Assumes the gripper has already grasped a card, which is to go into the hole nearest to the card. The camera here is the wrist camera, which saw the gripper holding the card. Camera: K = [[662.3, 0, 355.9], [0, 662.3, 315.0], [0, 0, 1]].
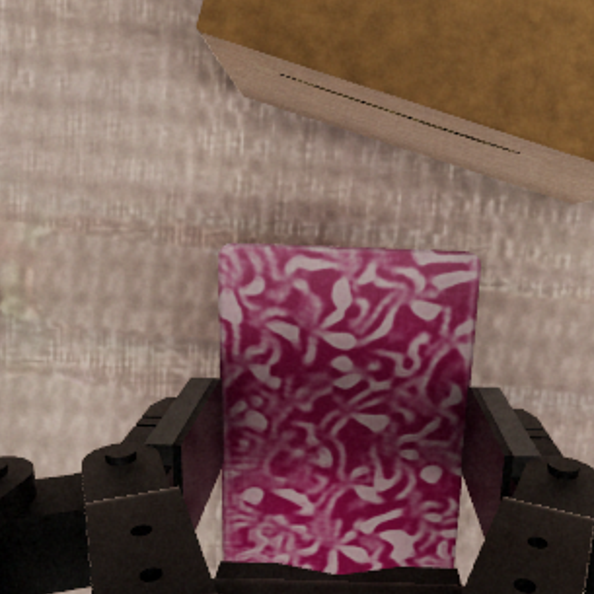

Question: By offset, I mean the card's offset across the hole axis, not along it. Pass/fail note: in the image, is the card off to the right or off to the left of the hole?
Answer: Off to the left
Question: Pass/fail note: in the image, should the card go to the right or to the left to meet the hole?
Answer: To the right
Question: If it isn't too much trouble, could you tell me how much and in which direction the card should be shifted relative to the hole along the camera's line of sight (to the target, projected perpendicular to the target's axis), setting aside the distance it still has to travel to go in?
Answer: 12.7 mm away from the camera
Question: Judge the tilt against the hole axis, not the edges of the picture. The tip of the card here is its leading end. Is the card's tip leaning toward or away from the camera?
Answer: It's leaning toward the camera.
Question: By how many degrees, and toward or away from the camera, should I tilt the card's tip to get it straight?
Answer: 10 degrees, away from the camera.
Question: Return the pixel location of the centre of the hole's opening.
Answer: [400, 114]
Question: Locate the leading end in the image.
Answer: [350, 247]
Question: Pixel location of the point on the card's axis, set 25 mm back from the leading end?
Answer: [346, 356]
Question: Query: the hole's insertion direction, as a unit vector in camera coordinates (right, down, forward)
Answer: [0.30, -0.95, -0.09]
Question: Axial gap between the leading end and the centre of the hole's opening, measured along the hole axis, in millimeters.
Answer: 32.4 mm
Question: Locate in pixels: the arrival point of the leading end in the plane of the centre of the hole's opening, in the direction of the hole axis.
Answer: [396, 99]
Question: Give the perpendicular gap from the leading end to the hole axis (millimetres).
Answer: 12.8 mm
